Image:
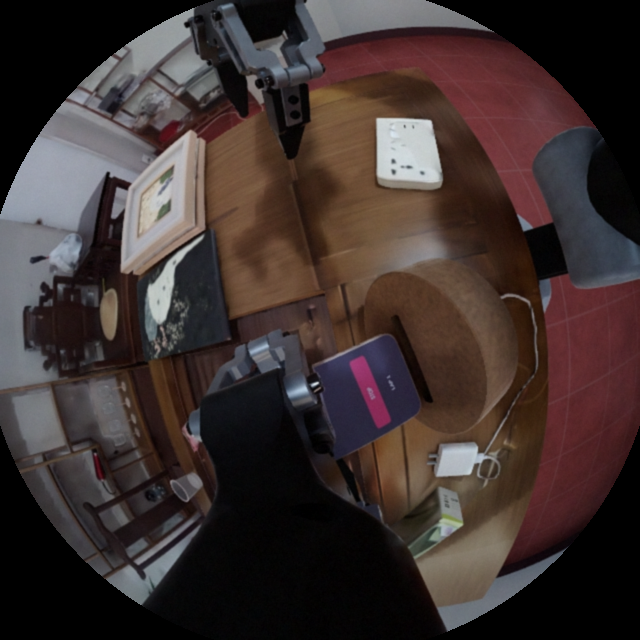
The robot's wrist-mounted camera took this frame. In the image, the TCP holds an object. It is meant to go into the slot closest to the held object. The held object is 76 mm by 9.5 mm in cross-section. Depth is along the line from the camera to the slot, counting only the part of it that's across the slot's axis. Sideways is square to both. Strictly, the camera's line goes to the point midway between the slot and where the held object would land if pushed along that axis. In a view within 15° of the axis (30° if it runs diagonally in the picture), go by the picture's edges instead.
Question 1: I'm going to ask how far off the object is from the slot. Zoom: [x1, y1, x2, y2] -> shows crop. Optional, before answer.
[300, 270, 480, 450]
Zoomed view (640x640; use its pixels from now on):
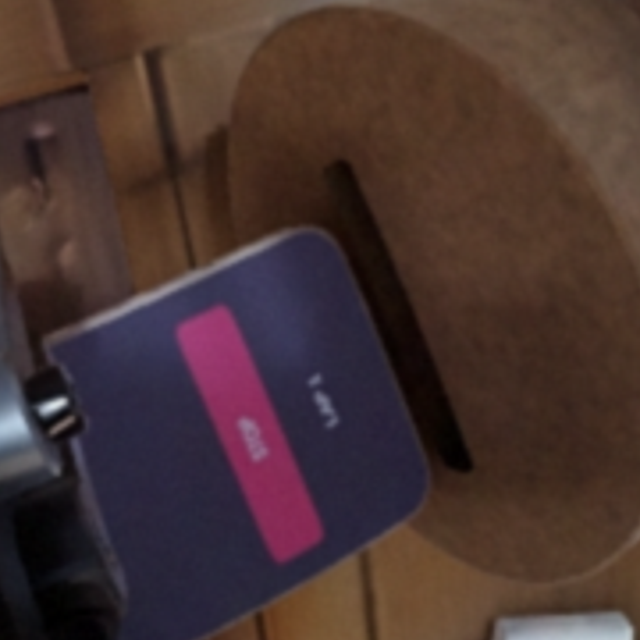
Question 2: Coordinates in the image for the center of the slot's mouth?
x=402, y=322
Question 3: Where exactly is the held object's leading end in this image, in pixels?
x=383, y=358
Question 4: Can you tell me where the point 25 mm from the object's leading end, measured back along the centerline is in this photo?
x=295, y=408
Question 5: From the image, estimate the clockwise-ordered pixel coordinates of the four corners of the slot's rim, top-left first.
x=319, y=168, x=346, y=156, x=476, y=474, x=444, y=469
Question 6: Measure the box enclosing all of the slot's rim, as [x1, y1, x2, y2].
[319, 156, 476, 474]
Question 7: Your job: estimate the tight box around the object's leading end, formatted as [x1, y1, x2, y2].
[323, 231, 438, 477]
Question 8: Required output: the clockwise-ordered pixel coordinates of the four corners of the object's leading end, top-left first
x=323, y=236, x=339, y=231, x=438, y=477, x=419, y=473
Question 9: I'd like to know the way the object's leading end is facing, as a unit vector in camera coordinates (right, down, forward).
[0.90, -0.37, 0.21]
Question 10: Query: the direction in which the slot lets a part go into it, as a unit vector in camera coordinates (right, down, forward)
[0.89, -0.37, 0.27]
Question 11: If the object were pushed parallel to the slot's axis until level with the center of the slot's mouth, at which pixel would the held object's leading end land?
x=393, y=352
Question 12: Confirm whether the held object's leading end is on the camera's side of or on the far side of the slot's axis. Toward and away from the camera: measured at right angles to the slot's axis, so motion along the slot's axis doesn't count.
far side
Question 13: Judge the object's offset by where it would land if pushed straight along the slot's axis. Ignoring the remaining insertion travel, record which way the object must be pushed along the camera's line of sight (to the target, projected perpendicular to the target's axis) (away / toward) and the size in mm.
Toward, 10 mm
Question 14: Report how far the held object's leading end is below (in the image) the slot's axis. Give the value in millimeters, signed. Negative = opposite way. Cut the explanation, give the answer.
5
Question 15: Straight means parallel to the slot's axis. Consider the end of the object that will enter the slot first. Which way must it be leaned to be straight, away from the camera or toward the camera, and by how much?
Away from the camera, 3°
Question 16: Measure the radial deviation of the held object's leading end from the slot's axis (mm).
11 mm
